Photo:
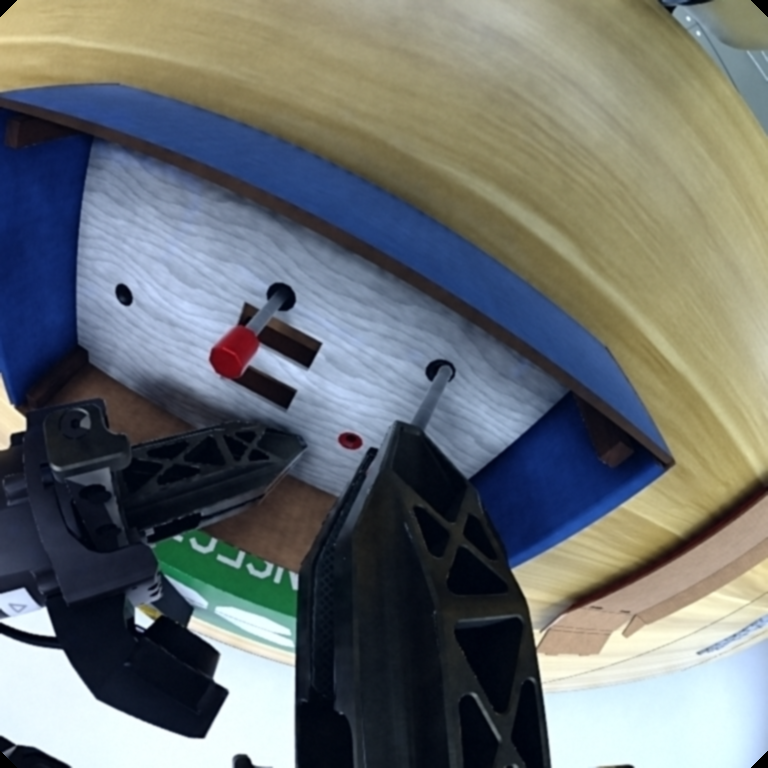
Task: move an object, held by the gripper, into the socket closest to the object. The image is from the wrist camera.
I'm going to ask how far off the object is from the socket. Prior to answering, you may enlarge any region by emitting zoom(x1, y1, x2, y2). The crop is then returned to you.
zoom(390, 280, 550, 440)
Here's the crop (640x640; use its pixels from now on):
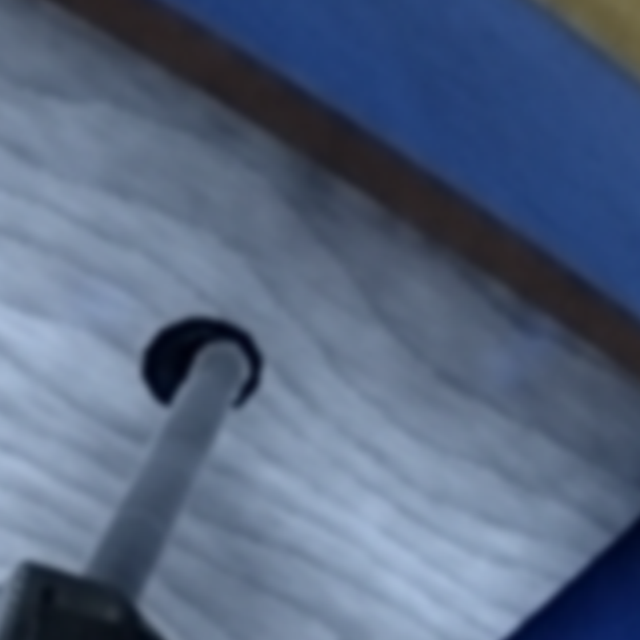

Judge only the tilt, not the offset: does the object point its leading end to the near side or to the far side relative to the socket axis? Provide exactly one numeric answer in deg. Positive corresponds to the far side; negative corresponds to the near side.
+7

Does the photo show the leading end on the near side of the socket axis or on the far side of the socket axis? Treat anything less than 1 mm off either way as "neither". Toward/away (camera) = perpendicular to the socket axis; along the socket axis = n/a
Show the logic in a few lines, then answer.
Leading end at (231, 350), socket at (202, 367)
Gap along the axis ≈ 6.5 mm
Pushed straight in, it lands at (229, 305)
Its miss has a component of 62.0 px to the near side
Scale that way ≈ 10.2 px/mm
Offset = 62.0 / 10.2 = 6.1 mm
Answer: near side

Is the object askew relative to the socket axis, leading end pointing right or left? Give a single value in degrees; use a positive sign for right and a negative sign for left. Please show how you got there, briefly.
Leading end at (231, 350)
20 mm back along its center line: (161, 488)
If it were straight, that would be at (236, 521)
The difference has a component of 74.9 px left
At about 15.18 px/mm, that's 74.9 / 15.18 = 4.9 mm
Its rear end leans asin(4.9 / 20) = 14° that way, so its leading end points right
Answer: +14

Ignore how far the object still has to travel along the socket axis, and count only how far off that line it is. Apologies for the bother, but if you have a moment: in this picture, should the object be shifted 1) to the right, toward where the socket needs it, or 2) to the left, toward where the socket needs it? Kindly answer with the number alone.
2

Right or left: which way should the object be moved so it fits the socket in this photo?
left
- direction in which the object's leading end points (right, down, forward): [0.37, -0.49, 0.79]
